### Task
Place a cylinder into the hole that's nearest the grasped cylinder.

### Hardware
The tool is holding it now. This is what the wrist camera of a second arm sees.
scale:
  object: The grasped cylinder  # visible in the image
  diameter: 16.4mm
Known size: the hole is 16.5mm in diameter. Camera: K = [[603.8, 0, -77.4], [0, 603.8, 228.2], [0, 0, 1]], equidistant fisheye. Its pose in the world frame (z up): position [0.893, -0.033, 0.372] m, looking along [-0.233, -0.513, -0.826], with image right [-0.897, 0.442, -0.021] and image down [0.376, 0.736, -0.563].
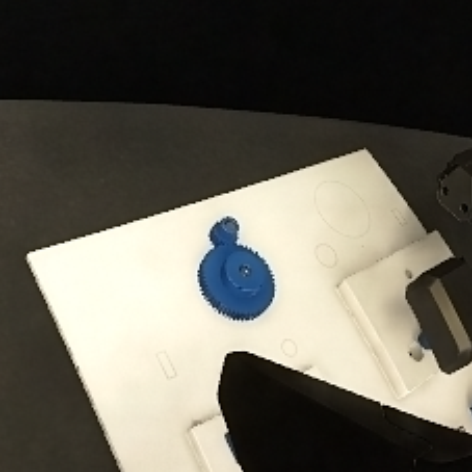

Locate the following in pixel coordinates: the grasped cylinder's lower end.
x=425, y=341

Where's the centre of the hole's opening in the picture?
x=416, y=351

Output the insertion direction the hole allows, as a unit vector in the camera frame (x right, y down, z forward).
[0.02, 0.56, 0.83]

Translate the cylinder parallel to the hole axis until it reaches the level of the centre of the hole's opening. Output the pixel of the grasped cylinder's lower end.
x=422, y=344

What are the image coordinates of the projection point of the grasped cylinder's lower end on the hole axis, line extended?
x=419, y=348

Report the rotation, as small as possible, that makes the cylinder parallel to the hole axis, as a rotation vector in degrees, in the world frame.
[-8, -1, 0]

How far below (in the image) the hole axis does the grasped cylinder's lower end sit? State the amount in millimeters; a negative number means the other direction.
-2

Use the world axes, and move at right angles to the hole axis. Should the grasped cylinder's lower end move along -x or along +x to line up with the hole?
+x

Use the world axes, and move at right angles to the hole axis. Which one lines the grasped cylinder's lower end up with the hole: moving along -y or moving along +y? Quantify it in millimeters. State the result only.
0 mm

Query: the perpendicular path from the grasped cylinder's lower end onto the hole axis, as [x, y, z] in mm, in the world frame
[11.0, 0.3, 0.0]

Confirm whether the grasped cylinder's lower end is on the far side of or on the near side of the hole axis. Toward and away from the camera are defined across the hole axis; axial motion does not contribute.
Far side

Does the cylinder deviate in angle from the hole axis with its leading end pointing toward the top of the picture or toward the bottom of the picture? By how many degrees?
Unclear from this view: probably between 19° up and 14° down. A closer look or another angle would help.

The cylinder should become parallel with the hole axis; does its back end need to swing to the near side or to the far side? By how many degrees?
Can't tell exactly from this view: probably between 2° to the near side and 31° to the far side. I'd look again from closer, or from another side.
